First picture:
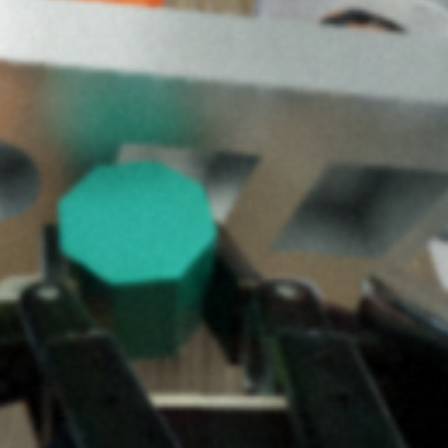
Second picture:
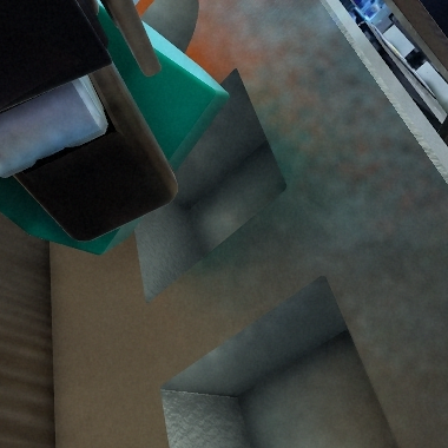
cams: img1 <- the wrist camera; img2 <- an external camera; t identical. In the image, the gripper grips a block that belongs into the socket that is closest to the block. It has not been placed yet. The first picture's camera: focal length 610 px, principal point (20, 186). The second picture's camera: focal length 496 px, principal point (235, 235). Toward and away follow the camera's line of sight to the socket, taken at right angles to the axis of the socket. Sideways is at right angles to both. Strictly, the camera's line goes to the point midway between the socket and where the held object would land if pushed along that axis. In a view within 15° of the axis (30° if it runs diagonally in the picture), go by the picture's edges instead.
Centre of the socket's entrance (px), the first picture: (170, 199)
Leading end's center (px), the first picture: (128, 209)
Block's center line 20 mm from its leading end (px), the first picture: (137, 268)
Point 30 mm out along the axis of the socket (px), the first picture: (185, 290)
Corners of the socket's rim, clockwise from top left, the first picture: (122, 142), (262, 155), (209, 245), (92, 236)
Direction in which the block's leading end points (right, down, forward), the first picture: [0.00, -0.75, 0.66]
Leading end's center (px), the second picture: (165, 154)
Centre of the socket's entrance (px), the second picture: (191, 184)
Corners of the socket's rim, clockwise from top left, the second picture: (236, 66), (287, 187), (146, 304), (126, 181)
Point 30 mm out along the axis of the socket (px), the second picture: (66, 123)
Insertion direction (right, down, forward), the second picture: [0.68, 0.29, 0.67]
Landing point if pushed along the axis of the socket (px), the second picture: (172, 158)
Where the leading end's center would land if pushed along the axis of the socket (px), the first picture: (127, 203)
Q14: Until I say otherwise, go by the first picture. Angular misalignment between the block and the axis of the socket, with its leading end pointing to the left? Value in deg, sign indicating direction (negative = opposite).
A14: 1.5
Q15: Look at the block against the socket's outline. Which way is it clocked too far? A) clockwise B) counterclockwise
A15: B
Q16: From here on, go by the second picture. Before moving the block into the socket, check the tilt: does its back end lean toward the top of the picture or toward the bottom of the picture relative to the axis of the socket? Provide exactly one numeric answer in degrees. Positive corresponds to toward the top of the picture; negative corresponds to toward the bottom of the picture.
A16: -0.2
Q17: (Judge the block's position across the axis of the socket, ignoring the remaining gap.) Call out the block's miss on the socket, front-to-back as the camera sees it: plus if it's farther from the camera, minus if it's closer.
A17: +12 mm
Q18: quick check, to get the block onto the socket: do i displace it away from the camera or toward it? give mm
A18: toward the camera, 12 mm
